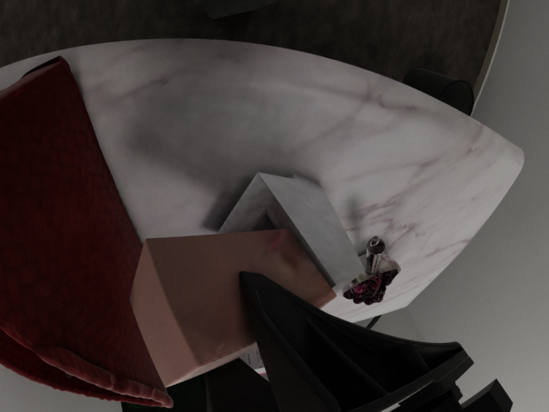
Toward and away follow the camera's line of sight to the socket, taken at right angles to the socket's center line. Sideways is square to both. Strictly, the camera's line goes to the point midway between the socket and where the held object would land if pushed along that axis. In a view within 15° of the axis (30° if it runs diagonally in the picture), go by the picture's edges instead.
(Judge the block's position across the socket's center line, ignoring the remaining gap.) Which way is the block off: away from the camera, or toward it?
toward

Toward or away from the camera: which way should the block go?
Away from the camera

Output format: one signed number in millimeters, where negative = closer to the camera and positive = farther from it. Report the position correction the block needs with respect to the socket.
20

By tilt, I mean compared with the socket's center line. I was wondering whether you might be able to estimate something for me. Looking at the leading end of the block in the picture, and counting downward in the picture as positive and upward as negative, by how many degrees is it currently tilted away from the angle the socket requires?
-1.7°

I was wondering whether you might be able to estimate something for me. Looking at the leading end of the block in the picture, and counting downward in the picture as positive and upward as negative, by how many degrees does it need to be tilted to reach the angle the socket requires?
+1.7°

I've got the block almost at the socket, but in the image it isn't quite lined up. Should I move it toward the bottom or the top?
top
